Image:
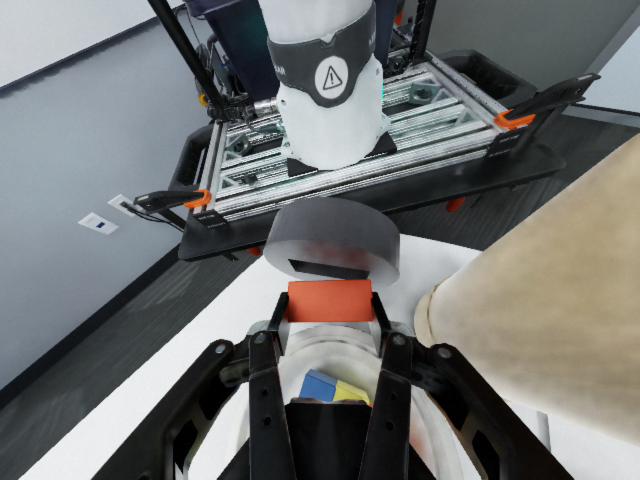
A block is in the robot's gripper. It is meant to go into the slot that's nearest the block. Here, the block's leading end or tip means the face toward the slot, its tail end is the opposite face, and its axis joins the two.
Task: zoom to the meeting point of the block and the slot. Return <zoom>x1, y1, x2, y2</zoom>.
<zoom>270, 190, 440, 360</zoom>
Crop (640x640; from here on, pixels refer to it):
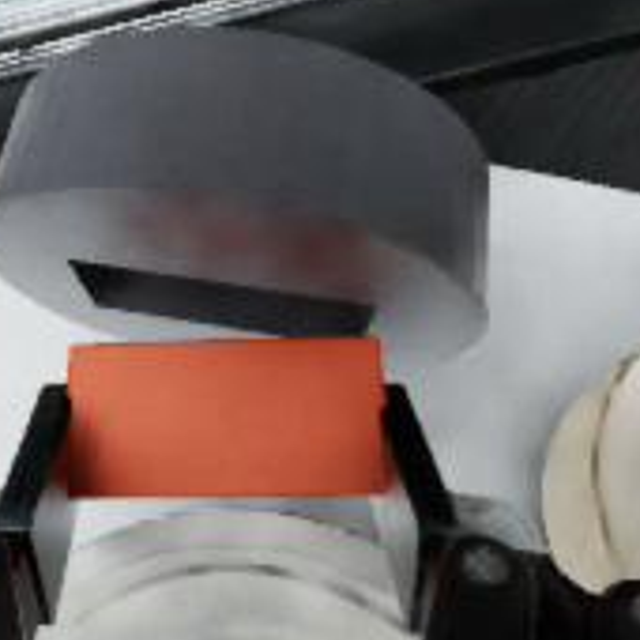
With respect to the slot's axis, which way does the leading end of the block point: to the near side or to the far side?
Near side
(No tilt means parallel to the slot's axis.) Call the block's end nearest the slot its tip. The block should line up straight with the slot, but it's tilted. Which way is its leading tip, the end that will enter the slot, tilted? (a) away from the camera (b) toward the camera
b
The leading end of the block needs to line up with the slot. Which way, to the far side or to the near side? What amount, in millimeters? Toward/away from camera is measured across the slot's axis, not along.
Can't tell exactly from this view: somewhere between 4.0 mm to the near side and 8.0 mm to the far side. I'd look again from closer, or from another side.
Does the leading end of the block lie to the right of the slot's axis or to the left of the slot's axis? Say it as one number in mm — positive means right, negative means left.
2.3
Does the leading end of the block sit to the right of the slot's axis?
Yes
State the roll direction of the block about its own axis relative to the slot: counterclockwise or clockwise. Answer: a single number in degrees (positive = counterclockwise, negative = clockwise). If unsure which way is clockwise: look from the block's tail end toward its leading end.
-1.4
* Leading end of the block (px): [223, 346]
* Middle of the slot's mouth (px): [219, 306]
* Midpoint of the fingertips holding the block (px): [222, 404]
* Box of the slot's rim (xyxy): [65, 258, 377, 349]
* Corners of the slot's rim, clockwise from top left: [65, 258], [377, 306], [358, 349], [95, 306]
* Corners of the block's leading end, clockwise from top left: [67, 343], [379, 334], [358, 350], [95, 357]
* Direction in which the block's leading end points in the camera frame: [-0.02, -0.94, 0.33]
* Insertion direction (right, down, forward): [0.19, -0.87, 0.45]
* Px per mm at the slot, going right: 4.6
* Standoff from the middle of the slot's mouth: 9.1 mm
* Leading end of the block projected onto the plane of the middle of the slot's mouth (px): [230, 305]
